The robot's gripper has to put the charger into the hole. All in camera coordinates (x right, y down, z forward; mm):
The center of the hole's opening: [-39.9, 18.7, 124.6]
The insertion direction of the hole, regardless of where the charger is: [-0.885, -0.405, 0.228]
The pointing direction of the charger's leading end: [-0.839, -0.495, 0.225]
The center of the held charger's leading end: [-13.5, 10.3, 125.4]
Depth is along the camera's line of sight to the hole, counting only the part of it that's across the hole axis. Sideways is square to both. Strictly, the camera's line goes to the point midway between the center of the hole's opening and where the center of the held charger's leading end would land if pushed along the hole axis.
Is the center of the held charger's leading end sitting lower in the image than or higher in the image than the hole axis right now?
higher
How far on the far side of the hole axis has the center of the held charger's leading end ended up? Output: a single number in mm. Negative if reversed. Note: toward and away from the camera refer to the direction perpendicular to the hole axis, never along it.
+2
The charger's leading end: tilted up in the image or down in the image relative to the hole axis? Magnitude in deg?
up, 6 degrees
